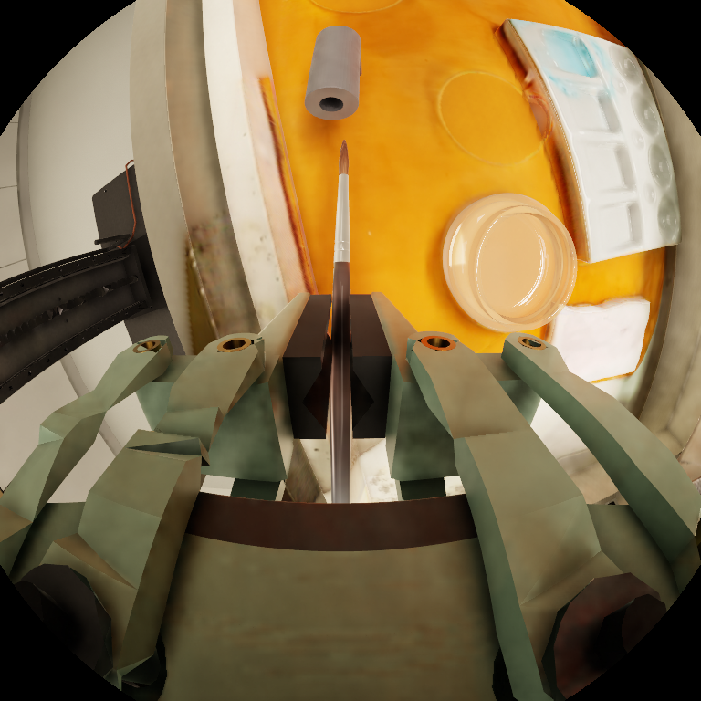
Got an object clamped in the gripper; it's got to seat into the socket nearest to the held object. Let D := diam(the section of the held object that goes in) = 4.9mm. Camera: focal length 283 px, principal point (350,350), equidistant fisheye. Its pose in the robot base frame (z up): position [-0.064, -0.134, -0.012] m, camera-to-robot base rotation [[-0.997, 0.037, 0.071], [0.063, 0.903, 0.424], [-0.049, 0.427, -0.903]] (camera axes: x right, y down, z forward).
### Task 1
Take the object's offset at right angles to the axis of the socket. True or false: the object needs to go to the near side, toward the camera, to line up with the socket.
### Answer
True
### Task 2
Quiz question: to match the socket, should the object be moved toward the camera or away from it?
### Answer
Toward it
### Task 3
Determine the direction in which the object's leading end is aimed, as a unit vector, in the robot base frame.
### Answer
[-0.06, -0.95, -0.31]
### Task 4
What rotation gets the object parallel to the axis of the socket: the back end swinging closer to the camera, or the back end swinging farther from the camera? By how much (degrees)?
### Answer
closer, 1°
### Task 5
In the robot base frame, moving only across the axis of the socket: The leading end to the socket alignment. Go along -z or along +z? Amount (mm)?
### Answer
+z, 15.4 mm
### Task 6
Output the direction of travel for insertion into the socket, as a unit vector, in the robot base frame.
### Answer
[-0.08, -0.94, -0.34]
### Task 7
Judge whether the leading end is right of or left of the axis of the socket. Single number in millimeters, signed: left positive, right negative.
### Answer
-6.1
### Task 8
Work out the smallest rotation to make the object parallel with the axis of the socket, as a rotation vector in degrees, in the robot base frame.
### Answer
[2, 0, -1]
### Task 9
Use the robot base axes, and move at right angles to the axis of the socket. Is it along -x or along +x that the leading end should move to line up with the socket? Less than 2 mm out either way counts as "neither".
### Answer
+x
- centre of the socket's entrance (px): (331,104)
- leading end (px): (344,139)
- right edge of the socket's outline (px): (343,105)
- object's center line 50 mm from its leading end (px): (342,250)
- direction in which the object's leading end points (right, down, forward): [0.01, -0.99, -0.13]
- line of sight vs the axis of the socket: 46°
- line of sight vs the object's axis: 55°
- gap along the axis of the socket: 6.4 mm
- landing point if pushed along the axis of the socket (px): (345,128)
